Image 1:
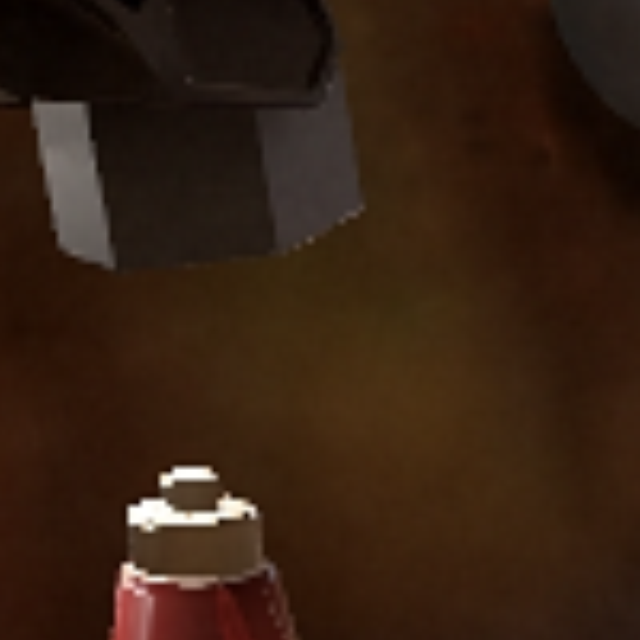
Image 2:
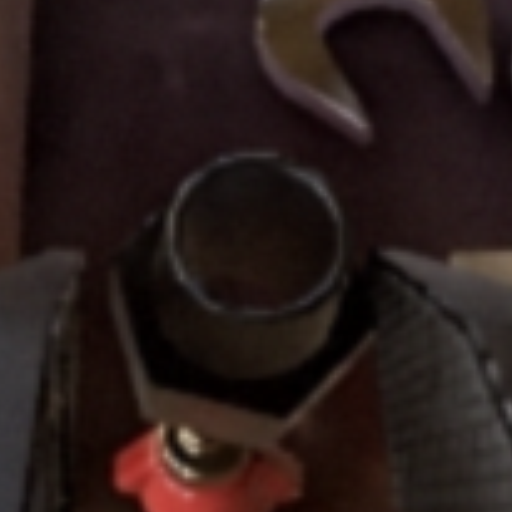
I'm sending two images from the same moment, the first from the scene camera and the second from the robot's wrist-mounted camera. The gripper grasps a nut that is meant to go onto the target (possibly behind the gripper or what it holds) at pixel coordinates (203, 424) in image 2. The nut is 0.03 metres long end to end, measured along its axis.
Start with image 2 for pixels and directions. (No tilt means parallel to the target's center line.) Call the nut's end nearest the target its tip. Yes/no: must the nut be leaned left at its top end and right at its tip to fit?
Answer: yes
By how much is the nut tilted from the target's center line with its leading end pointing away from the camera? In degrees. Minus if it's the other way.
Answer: 10
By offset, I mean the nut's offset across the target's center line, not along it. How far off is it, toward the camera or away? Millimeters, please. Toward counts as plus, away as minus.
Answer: -1.6 mm
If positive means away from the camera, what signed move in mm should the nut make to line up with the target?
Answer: -1.6 mm
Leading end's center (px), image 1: [206, 232]
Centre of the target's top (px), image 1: [188, 474]
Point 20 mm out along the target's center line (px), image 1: [167, 244]
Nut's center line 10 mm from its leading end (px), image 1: [186, 118]
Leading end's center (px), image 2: [228, 336]
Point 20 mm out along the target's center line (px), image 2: [198, 355]
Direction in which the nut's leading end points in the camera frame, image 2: [0.06, 0.38, 0.92]
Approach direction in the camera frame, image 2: [0.14, 0.53, 0.84]
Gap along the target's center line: 20.9 mm
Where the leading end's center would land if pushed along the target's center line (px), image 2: [229, 411]
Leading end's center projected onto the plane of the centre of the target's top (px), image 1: [228, 476]
